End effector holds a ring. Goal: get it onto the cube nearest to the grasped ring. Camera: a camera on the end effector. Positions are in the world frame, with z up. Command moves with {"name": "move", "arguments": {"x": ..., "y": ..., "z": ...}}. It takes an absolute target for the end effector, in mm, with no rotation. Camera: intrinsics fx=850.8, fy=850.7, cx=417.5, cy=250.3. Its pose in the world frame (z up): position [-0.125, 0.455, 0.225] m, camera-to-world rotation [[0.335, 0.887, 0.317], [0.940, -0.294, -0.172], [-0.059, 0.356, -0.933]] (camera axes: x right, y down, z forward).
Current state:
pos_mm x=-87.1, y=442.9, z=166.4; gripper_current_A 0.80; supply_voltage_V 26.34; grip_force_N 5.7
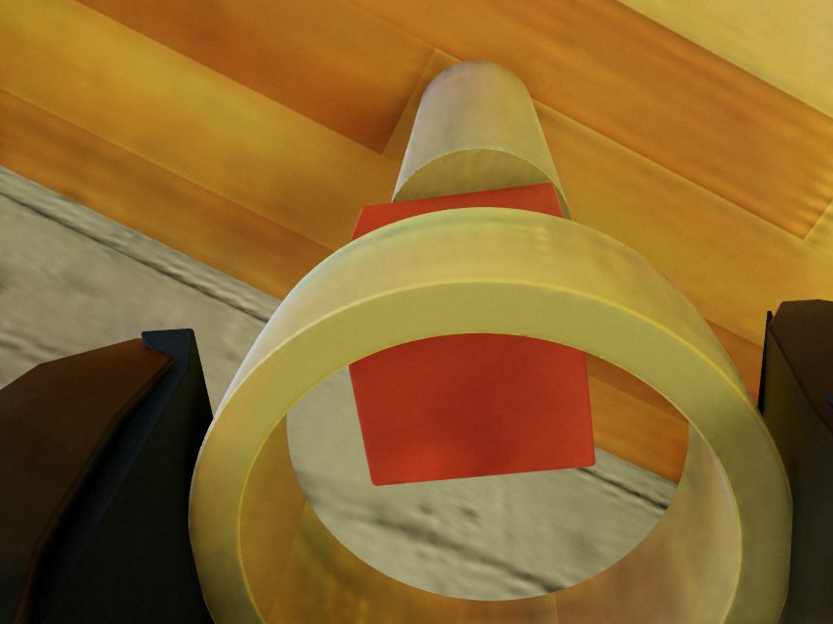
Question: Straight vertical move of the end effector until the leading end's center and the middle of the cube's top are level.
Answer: {"name": "move", "arguments": {"x": -87.1, "y": 442.9, "z": 135.1}}
